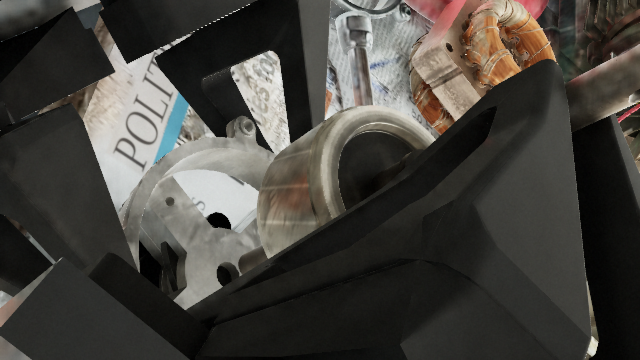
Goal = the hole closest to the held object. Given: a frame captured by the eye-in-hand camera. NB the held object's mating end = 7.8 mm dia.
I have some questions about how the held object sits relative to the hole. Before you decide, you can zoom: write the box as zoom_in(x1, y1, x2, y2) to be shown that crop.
zoom_in(210, 230, 310, 330)
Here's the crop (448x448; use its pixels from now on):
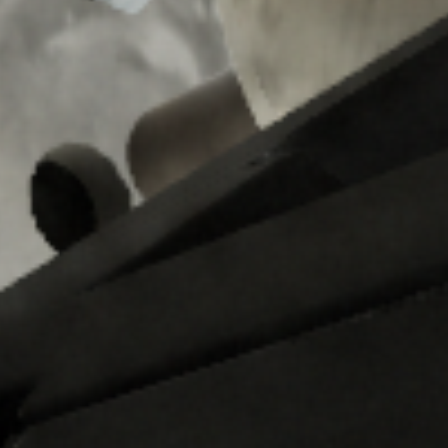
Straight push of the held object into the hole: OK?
Not yet. Tilt the held object's rear end 7° away from the viewer, pivoting on its leading end. Move the held object 3.7 mm toward the viewer. Then guide it straight in.
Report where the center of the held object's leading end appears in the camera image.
(178, 160)
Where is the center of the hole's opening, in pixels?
(81, 203)
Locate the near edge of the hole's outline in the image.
(36, 223)
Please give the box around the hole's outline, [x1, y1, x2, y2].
[30, 144, 131, 263]
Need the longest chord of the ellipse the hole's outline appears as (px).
123
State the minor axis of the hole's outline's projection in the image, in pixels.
98
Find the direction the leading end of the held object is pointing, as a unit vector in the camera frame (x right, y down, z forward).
[-0.57, 0.34, 0.75]
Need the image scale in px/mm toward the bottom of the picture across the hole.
15.0
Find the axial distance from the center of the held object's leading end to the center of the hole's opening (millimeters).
6.5
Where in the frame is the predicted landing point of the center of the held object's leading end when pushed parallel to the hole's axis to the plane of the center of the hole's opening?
(121, 185)
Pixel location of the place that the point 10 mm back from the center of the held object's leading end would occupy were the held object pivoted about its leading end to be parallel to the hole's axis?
(270, 119)
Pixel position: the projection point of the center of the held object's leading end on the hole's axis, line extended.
(138, 178)
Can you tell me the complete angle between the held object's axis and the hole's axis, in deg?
7
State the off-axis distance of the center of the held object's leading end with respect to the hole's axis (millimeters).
3.7
